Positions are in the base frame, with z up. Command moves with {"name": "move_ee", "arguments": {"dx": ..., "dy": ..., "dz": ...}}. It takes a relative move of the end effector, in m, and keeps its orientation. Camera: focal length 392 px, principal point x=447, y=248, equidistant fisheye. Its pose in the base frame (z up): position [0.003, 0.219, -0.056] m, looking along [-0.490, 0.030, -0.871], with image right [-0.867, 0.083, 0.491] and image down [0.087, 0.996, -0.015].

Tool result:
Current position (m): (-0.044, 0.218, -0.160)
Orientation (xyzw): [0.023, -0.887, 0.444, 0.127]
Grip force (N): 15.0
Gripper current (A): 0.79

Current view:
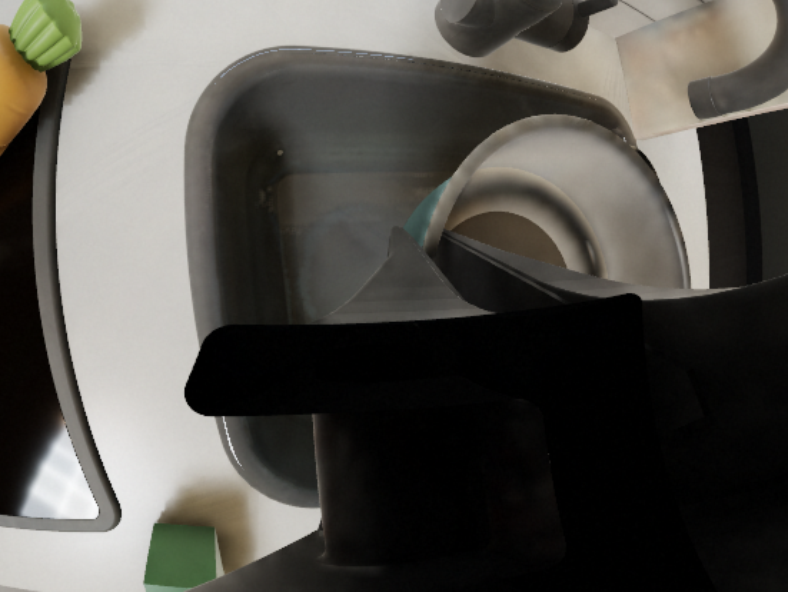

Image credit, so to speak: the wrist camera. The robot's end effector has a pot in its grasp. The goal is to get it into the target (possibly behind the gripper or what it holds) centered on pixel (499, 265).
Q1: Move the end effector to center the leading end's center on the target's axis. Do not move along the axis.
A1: {"name": "move_ee", "arguments": {"dx": -0.002, "dy": -0.015, "dz": 0.000}}
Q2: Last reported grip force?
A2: 15.0 N
